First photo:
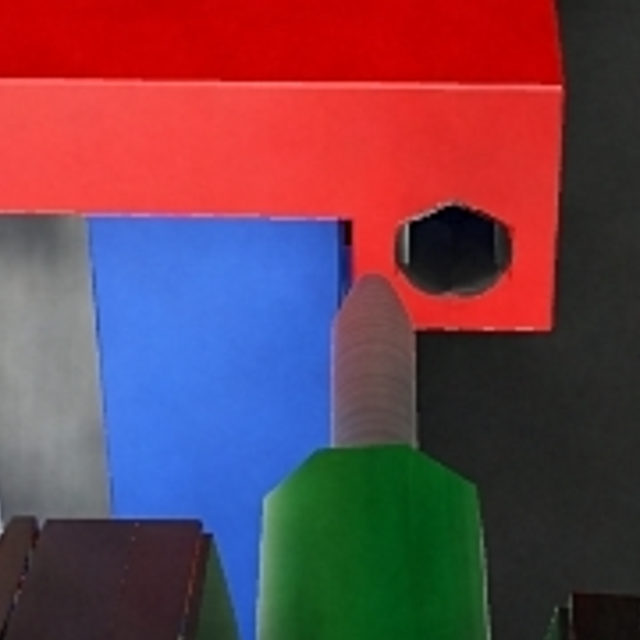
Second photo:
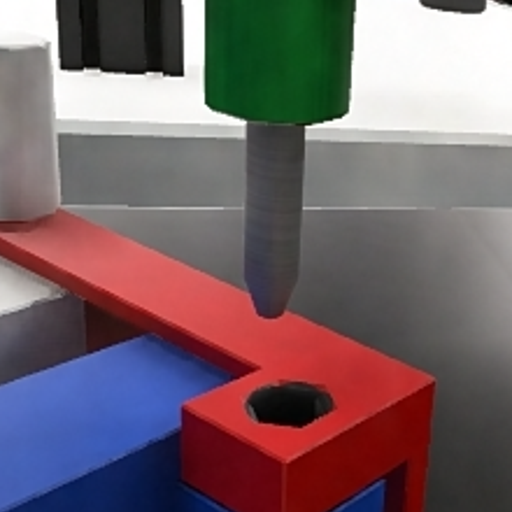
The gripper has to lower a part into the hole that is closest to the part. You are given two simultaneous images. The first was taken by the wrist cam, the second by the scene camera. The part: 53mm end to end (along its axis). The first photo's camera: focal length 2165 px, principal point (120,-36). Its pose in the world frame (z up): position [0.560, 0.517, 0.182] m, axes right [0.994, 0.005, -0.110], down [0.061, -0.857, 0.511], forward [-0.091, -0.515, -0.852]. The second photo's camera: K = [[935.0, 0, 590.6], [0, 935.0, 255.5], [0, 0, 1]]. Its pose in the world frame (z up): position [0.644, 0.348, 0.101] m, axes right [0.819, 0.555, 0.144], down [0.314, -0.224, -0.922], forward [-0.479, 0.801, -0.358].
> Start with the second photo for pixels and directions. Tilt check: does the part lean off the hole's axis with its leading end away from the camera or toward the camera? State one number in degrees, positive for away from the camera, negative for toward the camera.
+1
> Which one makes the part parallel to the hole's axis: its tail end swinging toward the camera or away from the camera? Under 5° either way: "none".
none
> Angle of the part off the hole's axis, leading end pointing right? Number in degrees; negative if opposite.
0
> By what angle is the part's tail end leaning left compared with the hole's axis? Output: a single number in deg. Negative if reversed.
0
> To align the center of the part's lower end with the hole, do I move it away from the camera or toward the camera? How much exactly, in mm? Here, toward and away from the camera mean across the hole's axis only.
toward, 6 mm
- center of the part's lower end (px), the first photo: (373,285)
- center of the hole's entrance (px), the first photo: (453,253)
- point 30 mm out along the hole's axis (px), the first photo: (462,529)
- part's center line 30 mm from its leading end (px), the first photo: (374,583)
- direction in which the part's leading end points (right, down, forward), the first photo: [0.10, -0.51, 0.85]
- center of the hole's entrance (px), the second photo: (288,402)
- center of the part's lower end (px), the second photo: (270,314)
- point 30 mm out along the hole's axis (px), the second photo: (297,141)
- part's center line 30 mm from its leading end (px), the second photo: (278,50)
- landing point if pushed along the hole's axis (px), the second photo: (268,374)
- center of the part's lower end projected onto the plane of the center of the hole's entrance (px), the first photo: (374,223)
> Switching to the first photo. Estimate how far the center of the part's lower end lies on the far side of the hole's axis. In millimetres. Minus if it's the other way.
-3
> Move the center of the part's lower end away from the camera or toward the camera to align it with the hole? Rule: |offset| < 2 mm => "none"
away
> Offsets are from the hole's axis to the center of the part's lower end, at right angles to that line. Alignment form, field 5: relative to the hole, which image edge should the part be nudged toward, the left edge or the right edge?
Right edge
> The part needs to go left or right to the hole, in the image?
Right
